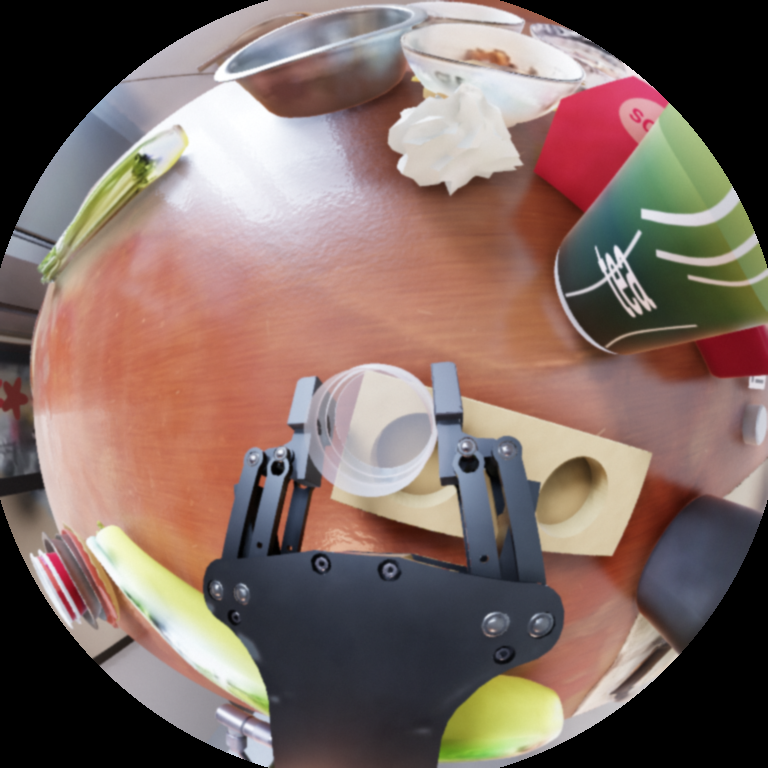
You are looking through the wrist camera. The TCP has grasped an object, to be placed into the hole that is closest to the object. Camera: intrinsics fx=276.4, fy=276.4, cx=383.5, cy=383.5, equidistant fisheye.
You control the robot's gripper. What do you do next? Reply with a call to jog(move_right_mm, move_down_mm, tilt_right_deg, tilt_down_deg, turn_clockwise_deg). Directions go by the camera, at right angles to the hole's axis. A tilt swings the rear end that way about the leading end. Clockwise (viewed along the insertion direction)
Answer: jog(12.5, 17.3, 3, -4, 0)
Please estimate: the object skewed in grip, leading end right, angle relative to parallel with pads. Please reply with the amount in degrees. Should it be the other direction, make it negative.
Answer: -1
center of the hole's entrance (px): (419, 462)
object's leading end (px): (382, 420)
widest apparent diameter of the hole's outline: 99 px
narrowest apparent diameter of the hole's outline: 95 px
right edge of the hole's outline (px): (469, 462)
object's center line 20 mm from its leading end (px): (368, 431)
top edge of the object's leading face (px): (382, 368)
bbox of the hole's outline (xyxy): [370, 412, 469, 507]
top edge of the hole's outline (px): (420, 412)
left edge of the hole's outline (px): (370, 461)
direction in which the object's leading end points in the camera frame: [0.19, -0.03, 0.98]
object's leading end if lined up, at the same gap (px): (419, 470)
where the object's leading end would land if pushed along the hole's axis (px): (387, 417)
